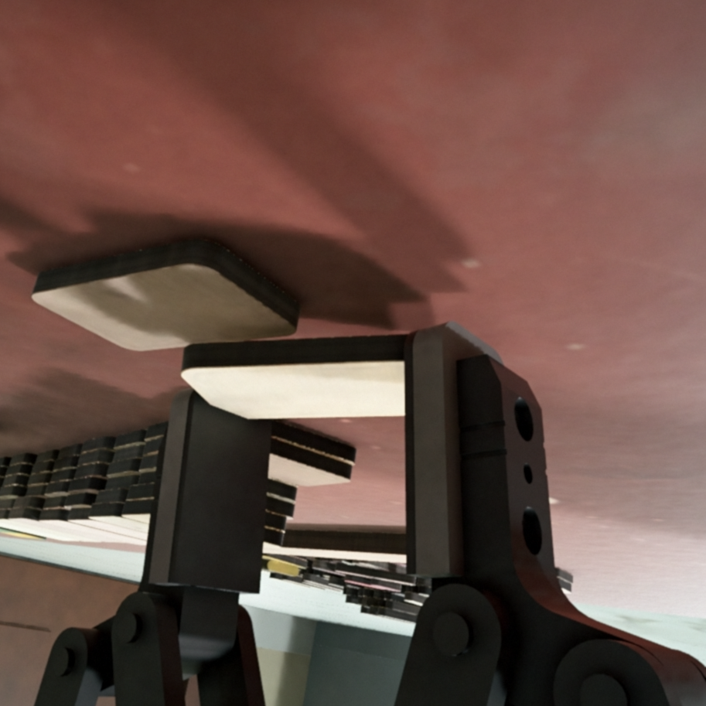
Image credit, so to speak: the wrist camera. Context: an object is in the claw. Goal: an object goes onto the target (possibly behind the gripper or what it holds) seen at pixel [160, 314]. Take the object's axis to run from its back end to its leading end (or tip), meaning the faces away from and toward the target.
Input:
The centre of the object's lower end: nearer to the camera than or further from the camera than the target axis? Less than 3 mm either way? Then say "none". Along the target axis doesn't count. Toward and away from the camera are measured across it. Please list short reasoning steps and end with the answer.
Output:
Leading end at (327, 368), target at (160, 314)
Gap along the axis ≈ 5.0 mm
Pushed straight on, it lands at (332, 342)
Its miss has a component of 10.3 px nearer to the camera
Scale that way ≈ 1.93 px/mm
Offset = 10.3 / 1.93 = 5.3 mm
Answer: Nearer
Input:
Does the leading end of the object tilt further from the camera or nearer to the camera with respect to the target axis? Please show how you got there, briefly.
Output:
If it were straight, the object would be seen about 71° from end-on
It's seen about 69° from end-on
Its back end leans 71 - 69 = 2° nearer to the camera, so its leading end points further from the camera
Answer: Further
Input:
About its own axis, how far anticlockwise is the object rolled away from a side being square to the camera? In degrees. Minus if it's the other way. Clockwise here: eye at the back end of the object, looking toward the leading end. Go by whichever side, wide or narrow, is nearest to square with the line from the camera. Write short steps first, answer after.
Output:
Across its leading end, its midline runs from (204, 372) to (460, 363)
Square to the camera, that would run from (197, 362) to (458, 373)
So it's rolled about 12° anticlockwise
Answer: 12
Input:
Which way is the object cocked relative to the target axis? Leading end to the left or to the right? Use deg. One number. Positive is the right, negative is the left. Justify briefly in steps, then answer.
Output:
Leading end at (327, 368)
10 mm back along its center line: (325, 420)
If it were straight, that would be at (318, 420)
The difference has a component of 6.9 px to the right
At about 5.59 px/mm, that's 6.9 / 5.59 = 1.2 mm
Its back end leans asin(1.2 / 10) = 7° that way, so its leading end points to the left
Answer: -7
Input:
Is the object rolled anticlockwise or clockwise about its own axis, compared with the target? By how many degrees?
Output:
22° clockwise
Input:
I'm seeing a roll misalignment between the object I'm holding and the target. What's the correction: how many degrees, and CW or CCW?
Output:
22° CCW
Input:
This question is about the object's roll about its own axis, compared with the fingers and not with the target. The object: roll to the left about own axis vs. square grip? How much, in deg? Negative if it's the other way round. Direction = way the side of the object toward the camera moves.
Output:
-27
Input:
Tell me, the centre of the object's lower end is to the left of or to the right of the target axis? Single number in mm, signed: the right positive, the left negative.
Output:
32.4
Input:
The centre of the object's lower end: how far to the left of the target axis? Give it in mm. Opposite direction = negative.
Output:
-32.4
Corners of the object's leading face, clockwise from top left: (176, 343), (457, 331), (463, 390), (227, 396)
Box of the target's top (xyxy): [20, 260, 307, 352]
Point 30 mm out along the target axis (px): (117, 470)
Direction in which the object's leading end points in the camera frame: [0.05, -0.92, 0.39]
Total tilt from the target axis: 8°
